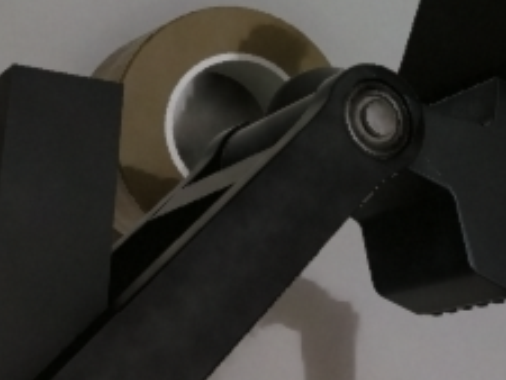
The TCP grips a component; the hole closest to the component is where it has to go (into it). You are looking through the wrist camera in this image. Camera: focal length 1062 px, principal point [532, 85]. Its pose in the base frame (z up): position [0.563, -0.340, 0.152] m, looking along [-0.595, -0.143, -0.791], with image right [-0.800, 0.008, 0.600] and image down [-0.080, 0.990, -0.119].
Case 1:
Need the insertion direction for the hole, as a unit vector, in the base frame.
[0.00, 0.00, -1.00]
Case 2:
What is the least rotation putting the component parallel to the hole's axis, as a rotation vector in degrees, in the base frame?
[1, 0, 0]
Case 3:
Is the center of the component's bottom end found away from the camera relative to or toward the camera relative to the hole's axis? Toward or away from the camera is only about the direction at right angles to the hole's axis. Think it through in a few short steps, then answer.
Leading end at [322, 131], hole at [240, 127]
Gap along the axis ≈ 8.1 mm
Pushed straight in, it lands at [295, 136]
Its miss has a component of 51.8 px away from the camera
Scale that way ≈ 7.19 px/mm
Offset = 51.8 / 7.19 = 7.2 mm
So: Away
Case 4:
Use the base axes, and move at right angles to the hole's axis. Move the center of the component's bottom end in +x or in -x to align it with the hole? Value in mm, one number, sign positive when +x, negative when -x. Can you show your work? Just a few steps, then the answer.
Move down in the image ≈ -2.7 mm, along [-0.25, 0.97, 0.00]
Move away from the camera ≈ -7.2 mm, along [-0.97, -0.25, 0.00]
x: -2.7 × -0.25 + -7.2 × -0.97 = 7.7 mm
So: 7.7
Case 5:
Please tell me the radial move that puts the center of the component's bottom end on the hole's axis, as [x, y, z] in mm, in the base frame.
[7.6, -0.8, 0.0]
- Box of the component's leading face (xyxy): [263, 69, 377, 194]
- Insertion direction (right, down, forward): [-0.60, 0.12, 0.79]
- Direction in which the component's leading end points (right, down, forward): [-0.60, 0.11, 0.79]
